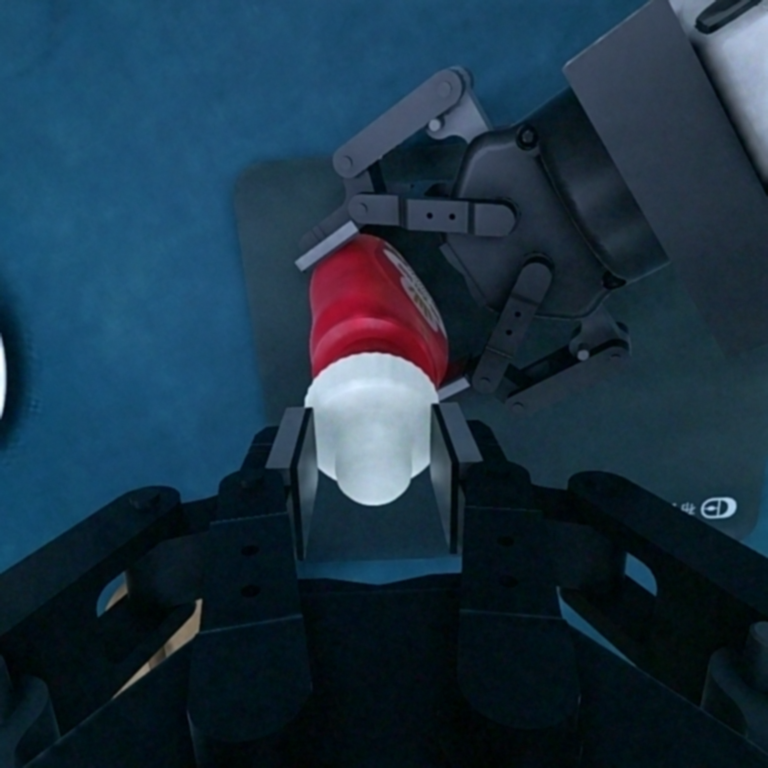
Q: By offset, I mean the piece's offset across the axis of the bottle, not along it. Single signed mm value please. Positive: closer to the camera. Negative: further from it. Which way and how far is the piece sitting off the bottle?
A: 3

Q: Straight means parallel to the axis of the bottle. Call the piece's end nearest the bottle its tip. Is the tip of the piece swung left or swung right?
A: It's swung left.

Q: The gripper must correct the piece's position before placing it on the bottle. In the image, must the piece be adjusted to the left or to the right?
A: To the left

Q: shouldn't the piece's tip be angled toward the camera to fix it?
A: no

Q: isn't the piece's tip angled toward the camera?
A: yes
